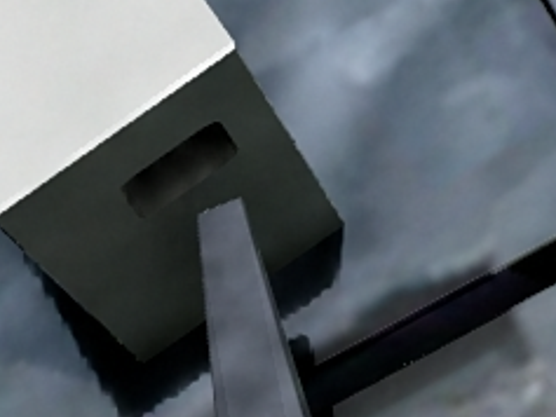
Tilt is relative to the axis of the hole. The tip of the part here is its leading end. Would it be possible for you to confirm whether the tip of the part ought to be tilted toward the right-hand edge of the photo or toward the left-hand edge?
It ought to be tilted toward the left-hand edge.
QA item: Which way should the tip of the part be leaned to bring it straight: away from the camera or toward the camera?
The tip should be leaned 9° toward the camera.
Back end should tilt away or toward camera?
away
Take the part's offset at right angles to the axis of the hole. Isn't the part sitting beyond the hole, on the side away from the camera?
Yes
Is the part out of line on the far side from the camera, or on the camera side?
On the far side from the camera, 3 mm.
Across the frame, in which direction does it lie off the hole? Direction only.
right
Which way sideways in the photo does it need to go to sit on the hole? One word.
left
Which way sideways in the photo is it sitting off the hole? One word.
right
